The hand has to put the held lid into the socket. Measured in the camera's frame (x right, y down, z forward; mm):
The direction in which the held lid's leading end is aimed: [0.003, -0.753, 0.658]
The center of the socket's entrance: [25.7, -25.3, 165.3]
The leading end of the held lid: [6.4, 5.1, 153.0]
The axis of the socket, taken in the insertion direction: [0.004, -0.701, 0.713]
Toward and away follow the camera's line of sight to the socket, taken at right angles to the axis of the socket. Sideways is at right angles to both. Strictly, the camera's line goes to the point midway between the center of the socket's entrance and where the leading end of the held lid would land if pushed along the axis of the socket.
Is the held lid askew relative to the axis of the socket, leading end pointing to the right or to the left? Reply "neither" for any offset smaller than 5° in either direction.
neither

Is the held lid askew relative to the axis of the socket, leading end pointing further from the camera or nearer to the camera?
Nearer

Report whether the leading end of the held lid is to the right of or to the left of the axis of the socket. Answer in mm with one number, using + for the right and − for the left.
-21

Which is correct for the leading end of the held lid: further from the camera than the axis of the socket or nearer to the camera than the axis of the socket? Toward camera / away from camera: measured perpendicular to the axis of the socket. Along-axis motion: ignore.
Further
